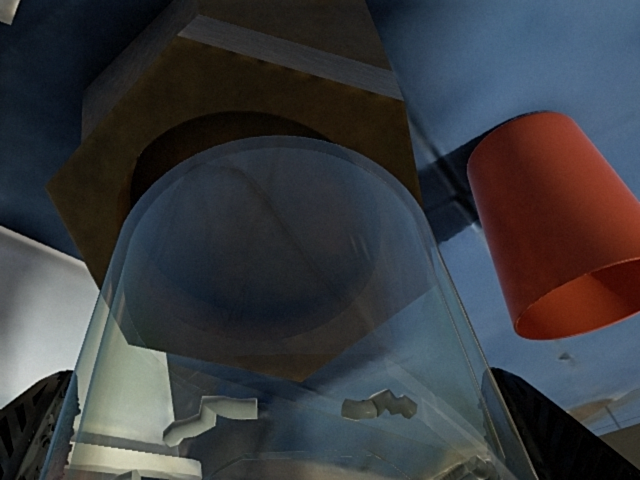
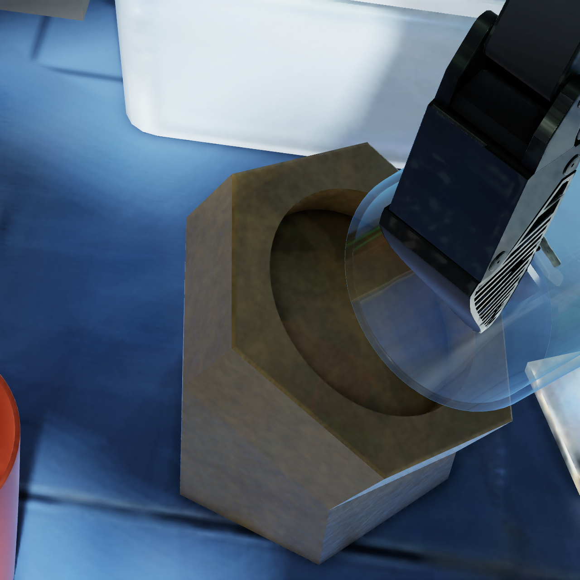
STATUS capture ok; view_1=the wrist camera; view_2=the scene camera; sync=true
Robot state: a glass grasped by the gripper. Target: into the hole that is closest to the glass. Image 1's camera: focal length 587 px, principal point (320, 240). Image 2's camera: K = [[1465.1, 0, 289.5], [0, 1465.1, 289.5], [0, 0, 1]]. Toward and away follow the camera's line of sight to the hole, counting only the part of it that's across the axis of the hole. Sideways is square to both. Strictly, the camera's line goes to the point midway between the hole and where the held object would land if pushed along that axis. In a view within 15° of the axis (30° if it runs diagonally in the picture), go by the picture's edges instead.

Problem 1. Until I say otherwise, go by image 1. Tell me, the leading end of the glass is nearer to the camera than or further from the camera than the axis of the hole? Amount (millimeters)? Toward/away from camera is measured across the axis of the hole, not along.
Nearer, 11.9 mm
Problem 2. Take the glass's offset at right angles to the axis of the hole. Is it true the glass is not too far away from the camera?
Yes
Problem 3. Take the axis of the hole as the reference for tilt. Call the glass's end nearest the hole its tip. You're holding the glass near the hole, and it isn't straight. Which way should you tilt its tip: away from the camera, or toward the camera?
toward
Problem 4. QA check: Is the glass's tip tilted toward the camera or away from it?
The tip is tilted 2.9° away from the camera.
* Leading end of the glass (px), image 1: (279, 290)
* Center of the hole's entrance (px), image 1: (249, 238)
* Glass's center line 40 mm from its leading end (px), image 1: (287, 420)
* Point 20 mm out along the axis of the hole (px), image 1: (240, 276)
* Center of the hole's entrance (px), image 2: (376, 299)
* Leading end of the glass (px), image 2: (454, 287)
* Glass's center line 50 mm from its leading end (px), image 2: (565, 221)
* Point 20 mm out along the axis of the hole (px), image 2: (414, 271)
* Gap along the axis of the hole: 39.9 mm
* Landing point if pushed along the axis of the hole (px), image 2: (375, 342)
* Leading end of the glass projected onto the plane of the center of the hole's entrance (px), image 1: (288, 209)
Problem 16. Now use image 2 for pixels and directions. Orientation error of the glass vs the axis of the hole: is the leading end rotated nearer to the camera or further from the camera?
Further
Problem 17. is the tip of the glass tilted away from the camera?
yes
